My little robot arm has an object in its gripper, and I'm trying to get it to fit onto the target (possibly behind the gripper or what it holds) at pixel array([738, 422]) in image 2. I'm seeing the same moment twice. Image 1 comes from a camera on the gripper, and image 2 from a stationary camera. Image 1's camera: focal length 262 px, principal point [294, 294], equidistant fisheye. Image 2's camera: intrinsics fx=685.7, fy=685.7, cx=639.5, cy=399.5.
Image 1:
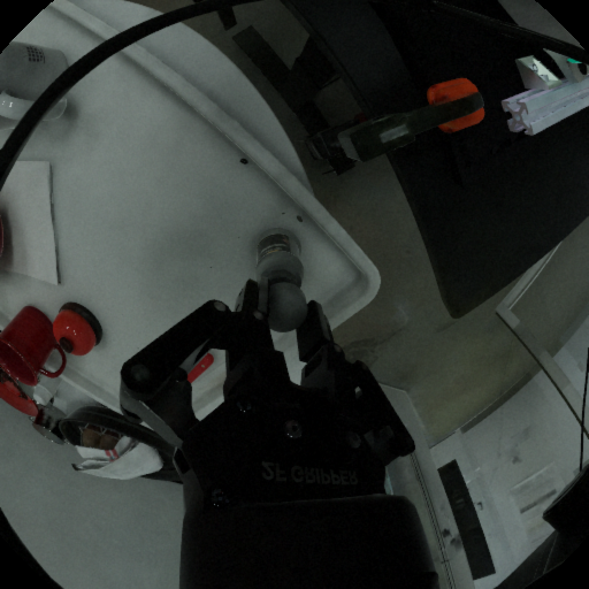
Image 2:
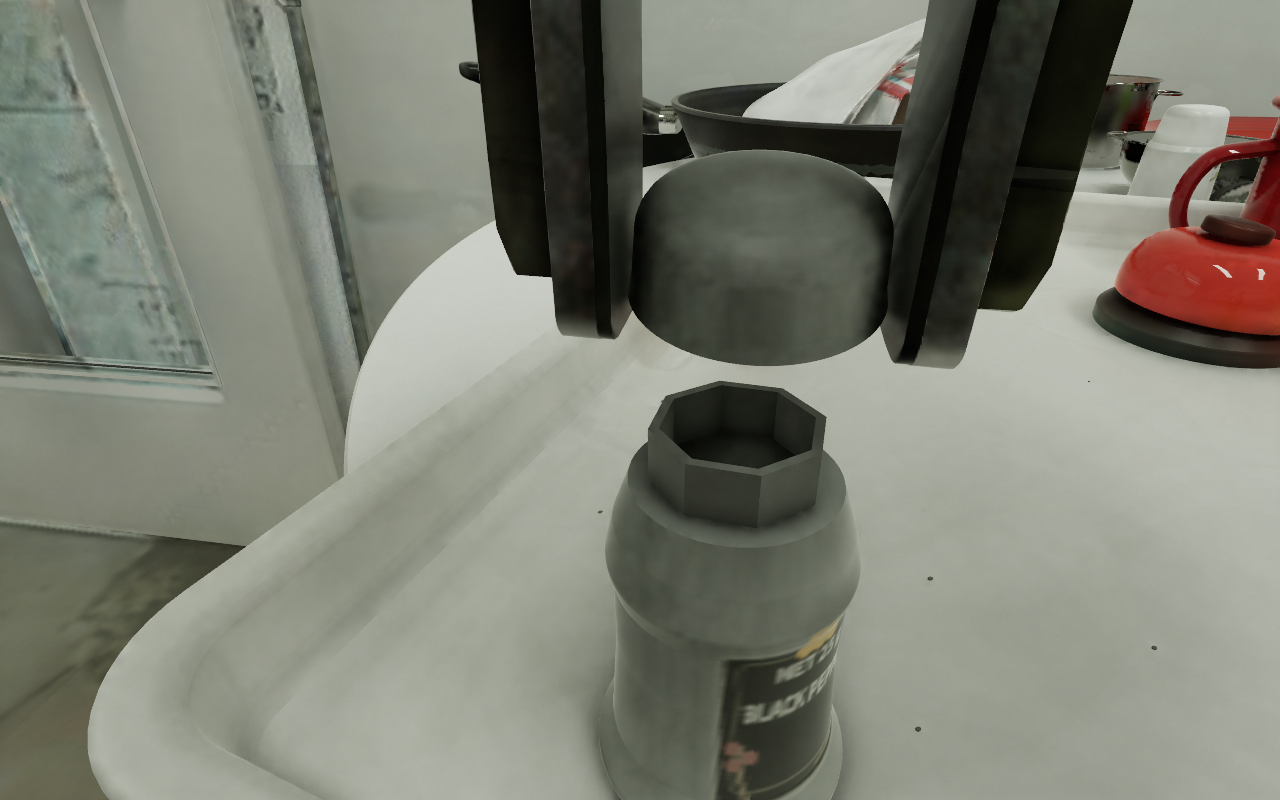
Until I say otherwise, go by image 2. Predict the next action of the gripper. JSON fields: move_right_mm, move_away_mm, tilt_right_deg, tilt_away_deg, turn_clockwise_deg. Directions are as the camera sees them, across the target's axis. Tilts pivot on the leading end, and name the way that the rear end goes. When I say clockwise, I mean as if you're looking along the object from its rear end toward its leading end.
{"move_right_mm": -1.0, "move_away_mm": 1.5, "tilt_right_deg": -1, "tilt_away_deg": 12, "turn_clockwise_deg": 0}
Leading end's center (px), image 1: [282, 305]
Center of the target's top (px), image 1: [280, 290]
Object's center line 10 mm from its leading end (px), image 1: [284, 312]
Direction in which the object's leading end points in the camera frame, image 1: [-0.19, -0.40, 0.90]
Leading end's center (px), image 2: [755, 286]
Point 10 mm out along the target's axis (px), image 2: [742, 357]
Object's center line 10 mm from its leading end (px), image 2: [762, 210]
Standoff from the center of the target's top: 20.4 mm
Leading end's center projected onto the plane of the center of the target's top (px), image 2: [745, 428]
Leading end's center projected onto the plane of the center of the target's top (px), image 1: [280, 287]
